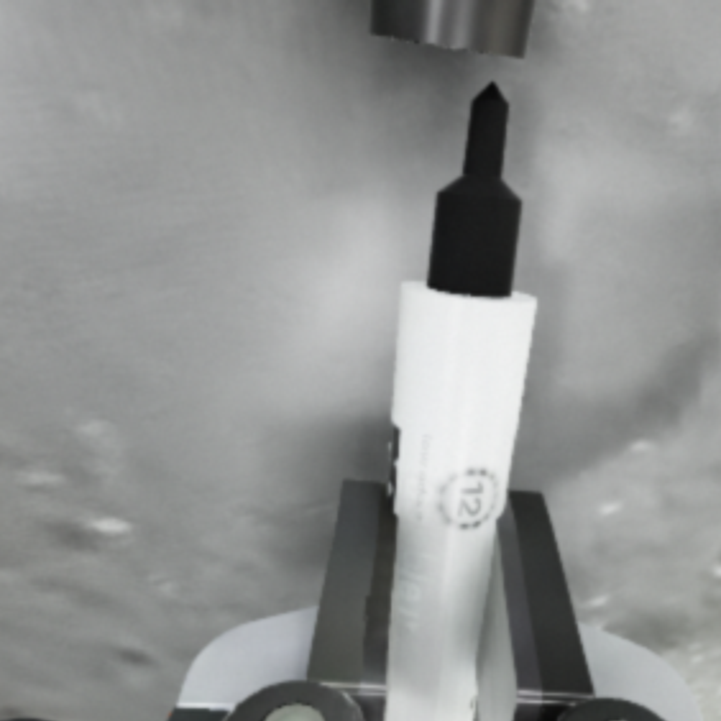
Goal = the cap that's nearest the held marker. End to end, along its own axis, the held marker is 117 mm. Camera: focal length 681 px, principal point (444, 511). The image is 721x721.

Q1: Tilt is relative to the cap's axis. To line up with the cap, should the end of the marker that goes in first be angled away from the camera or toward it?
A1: toward
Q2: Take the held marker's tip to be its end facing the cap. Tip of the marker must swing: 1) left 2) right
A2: 2
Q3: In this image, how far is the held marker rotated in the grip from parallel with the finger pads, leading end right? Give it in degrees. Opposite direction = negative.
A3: 0.7
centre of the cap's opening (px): (447, 47)
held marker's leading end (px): (493, 80)
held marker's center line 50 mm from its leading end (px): (443, 517)
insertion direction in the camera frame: [0.13, -0.82, -0.55]
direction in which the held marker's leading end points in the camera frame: [0.10, -0.91, -0.41]
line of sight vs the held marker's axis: 81.4°
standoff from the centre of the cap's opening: 2 mm
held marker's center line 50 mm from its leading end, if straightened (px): (434, 487)
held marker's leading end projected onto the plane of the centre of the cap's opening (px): (496, 54)
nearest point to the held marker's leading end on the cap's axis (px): (444, 72)
